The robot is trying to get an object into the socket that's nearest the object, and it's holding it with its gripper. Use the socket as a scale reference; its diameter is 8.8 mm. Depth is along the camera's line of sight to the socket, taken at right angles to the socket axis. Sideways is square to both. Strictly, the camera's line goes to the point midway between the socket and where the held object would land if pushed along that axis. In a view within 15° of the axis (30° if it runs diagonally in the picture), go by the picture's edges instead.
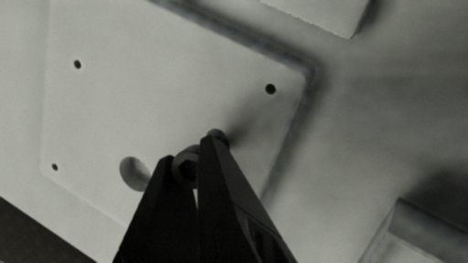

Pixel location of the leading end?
(219, 146)
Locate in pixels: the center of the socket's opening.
(216, 139)
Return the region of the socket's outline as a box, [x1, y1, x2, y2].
[206, 128, 227, 150]
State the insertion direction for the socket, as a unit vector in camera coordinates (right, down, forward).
[0.45, -0.38, 0.81]
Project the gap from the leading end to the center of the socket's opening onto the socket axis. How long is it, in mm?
3 mm
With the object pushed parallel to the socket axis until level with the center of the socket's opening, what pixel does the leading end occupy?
(223, 143)
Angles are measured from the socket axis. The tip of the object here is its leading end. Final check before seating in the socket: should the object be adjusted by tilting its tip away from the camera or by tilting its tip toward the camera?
It should be adjusted by tilting its tip 13° toward the camera.
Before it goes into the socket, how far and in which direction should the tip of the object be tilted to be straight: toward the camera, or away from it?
13° toward the camera
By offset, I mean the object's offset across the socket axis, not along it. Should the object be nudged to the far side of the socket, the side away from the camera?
Yes
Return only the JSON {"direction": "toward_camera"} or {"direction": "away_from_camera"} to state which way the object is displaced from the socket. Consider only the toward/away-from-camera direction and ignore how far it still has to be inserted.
{"direction": "toward_camera"}
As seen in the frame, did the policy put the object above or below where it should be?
Below
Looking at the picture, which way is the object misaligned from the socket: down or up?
Down
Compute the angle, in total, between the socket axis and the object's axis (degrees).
13 degrees
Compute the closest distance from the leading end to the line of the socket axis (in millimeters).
3 mm
